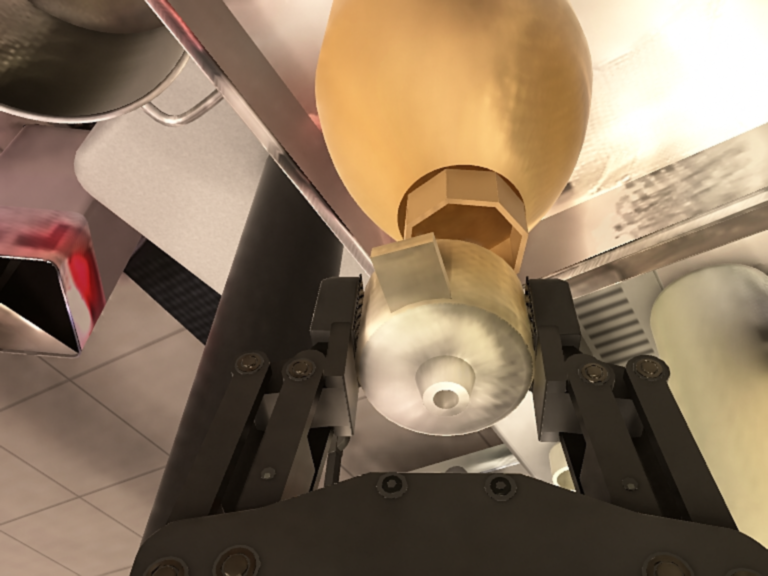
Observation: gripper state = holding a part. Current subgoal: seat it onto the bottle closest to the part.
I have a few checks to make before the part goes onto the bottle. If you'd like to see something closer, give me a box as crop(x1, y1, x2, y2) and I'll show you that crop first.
crop(220, 100, 610, 490)
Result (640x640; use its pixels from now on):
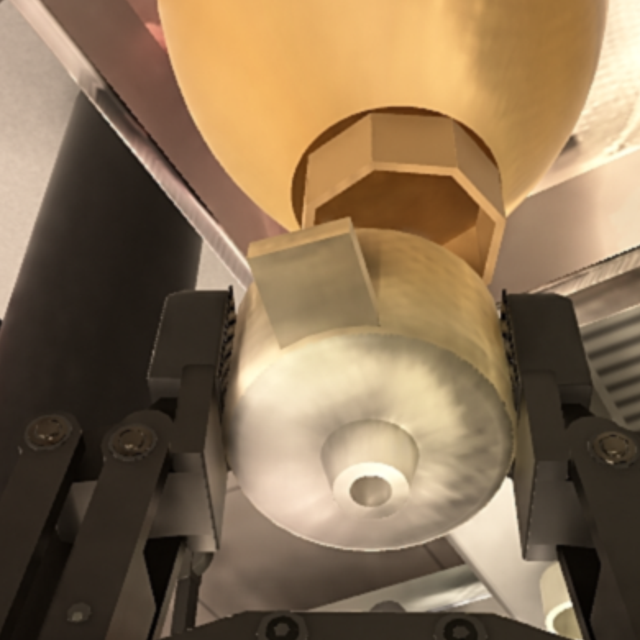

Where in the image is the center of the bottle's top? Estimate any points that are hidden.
(400, 245)

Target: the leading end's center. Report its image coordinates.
(366, 339)

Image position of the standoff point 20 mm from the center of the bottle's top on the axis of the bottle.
(405, 337)

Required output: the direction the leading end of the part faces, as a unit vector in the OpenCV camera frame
[0.05, -0.57, 0.82]

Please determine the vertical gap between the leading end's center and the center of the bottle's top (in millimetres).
18.1

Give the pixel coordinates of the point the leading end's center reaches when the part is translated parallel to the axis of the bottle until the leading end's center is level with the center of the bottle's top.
(364, 256)

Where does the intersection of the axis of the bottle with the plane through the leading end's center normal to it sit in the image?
(404, 328)

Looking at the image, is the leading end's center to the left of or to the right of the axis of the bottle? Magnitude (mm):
5.4 mm left

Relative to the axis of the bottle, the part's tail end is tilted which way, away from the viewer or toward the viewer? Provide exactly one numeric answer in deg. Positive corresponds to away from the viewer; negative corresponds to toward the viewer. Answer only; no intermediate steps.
-8

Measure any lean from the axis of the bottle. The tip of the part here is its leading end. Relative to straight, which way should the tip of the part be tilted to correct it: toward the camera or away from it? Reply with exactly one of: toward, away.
toward

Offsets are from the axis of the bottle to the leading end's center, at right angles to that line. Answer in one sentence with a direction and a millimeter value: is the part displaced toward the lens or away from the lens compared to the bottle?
It is displaced 1.9 mm away from the lens.

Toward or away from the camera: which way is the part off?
Away from the camera
